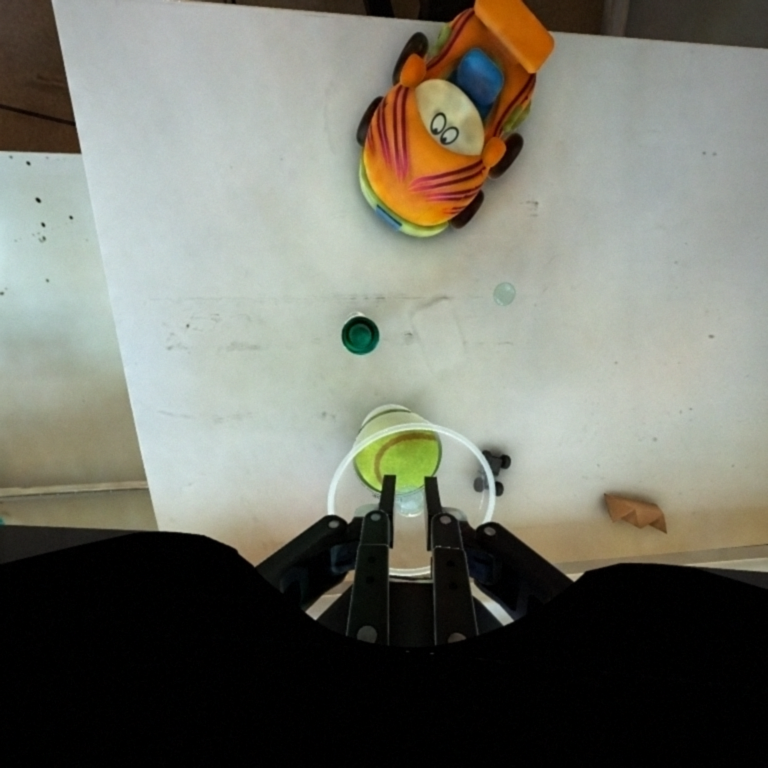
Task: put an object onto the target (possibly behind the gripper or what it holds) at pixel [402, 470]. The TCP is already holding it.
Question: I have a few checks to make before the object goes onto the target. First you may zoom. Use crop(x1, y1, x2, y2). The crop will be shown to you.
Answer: crop(350, 450, 450, 550)
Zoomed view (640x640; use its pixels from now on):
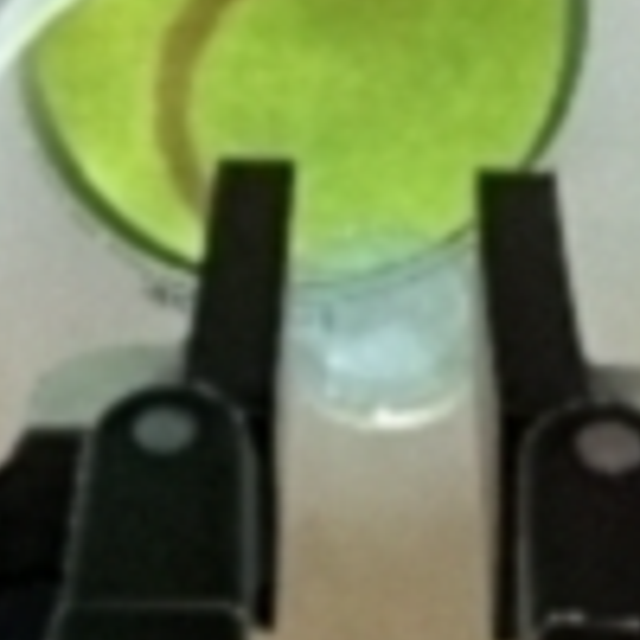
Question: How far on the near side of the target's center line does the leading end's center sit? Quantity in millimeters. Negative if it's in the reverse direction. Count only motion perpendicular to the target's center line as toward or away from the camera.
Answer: -3.3
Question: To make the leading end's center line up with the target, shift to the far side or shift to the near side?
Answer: Near side
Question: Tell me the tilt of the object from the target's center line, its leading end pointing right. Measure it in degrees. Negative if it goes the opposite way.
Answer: 10
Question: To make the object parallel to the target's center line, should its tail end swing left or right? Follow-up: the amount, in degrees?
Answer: Right, 10°
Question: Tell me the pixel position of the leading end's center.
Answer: (379, 307)
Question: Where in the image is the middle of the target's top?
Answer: (338, 133)
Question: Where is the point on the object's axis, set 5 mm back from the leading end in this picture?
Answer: (379, 340)
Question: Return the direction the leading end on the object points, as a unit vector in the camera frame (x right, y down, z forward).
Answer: [0.08, -0.26, 0.96]
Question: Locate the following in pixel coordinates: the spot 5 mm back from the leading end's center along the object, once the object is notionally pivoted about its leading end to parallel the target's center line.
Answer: (389, 339)
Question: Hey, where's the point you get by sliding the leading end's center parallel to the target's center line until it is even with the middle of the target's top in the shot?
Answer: (335, 163)
